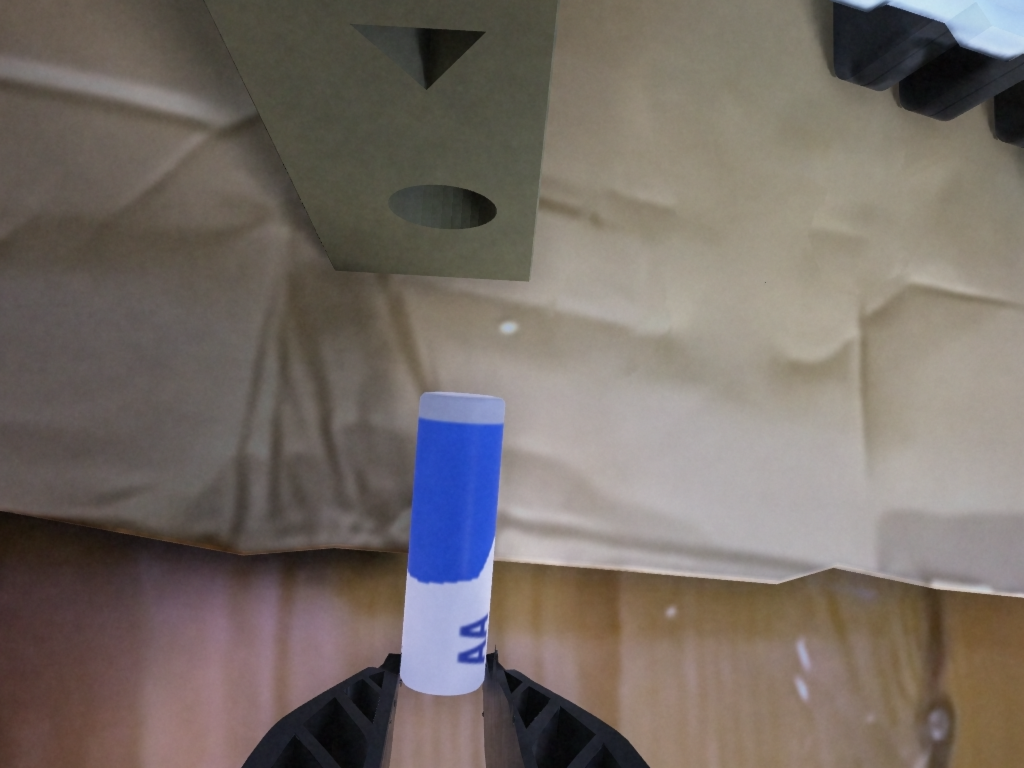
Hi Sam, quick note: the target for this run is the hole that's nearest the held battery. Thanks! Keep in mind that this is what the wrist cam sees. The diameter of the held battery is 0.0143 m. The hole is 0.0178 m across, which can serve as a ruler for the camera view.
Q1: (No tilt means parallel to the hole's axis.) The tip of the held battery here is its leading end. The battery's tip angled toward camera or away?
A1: toward
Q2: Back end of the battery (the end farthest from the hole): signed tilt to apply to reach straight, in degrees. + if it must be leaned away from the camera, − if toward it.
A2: -15°
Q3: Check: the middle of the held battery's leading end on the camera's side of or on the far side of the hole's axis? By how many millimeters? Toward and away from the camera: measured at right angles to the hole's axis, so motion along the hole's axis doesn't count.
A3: Far side, 10.4 mm
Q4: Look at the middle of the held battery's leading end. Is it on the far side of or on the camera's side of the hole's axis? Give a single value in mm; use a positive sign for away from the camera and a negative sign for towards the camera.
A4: +10.4
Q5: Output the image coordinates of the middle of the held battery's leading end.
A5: (463, 394)
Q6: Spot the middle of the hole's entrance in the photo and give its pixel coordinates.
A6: (442, 208)
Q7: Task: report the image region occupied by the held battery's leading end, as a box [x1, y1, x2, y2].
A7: [420, 390, 505, 398]
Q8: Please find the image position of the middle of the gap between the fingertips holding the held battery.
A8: (444, 626)
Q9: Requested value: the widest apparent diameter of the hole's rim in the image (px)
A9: 110 px
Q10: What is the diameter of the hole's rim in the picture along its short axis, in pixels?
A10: 44 px
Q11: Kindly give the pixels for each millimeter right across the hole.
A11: 6.1
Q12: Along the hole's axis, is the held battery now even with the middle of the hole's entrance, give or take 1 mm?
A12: No
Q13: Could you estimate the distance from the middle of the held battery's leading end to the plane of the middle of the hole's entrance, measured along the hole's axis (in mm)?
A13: 28.7 mm
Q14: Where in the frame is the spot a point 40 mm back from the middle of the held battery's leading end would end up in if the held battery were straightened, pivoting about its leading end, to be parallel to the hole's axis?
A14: (446, 639)
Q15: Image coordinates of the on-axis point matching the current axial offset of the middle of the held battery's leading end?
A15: (429, 378)
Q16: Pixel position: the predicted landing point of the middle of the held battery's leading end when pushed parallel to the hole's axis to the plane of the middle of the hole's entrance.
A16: (474, 234)
